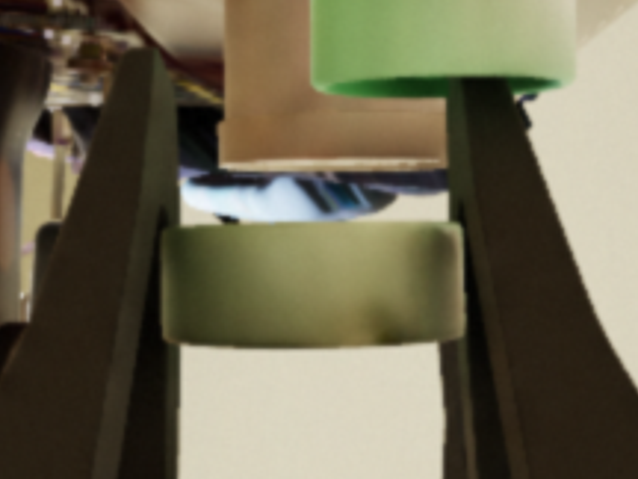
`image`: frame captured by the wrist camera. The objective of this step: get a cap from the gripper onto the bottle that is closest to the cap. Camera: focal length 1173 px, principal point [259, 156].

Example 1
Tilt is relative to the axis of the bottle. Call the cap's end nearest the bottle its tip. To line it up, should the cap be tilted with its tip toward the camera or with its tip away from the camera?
Tilt it 2° with its tip toward the camera.
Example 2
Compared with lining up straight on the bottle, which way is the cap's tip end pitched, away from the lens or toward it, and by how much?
Away from the lens, 2°
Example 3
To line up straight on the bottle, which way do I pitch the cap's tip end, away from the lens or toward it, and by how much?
Toward the lens, 2°
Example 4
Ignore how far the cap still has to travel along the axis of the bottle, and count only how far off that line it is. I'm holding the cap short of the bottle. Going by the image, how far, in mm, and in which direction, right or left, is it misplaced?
12.7 mm, left
